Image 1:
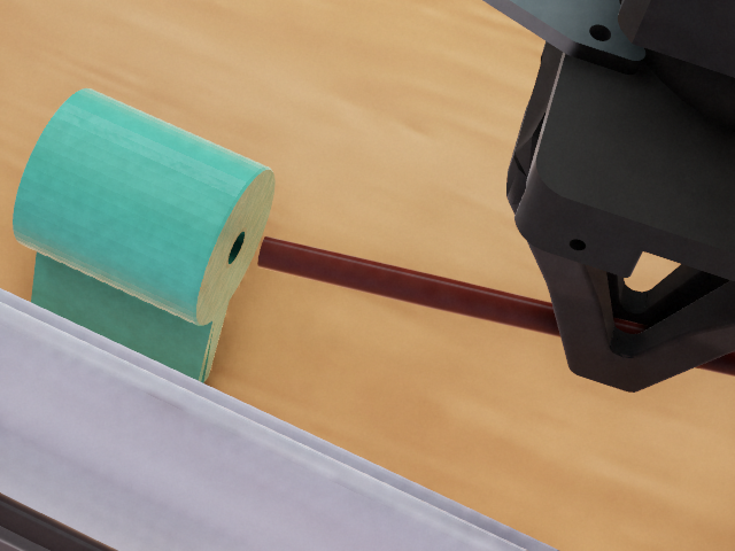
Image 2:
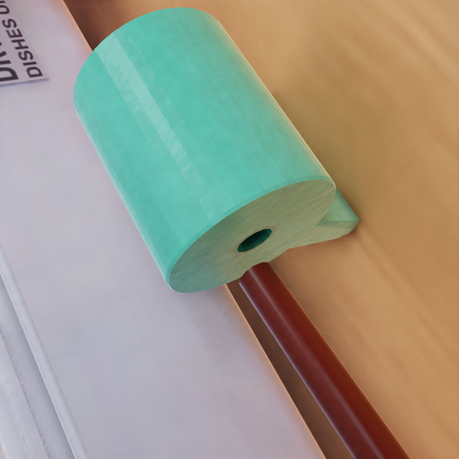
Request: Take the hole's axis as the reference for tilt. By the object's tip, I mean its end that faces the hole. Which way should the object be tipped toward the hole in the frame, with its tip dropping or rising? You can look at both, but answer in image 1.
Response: rising
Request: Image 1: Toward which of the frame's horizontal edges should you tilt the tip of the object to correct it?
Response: Toward the top edge
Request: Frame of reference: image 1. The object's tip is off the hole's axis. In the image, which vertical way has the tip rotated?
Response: Down
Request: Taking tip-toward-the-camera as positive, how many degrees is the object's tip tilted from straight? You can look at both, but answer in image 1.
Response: 2 degrees
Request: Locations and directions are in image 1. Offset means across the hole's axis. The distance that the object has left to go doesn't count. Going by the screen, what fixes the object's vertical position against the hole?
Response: Bring it lower
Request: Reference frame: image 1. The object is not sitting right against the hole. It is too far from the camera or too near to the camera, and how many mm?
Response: Too near to the camera, by 3 mm.
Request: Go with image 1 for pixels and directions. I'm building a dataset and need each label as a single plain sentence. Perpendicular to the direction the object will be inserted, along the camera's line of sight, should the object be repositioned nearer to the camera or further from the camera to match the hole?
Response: It should be repositioned further from the camera.
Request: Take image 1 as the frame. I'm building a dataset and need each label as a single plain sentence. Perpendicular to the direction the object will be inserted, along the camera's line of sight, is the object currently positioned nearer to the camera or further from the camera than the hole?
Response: It is positioned nearer to the camera.
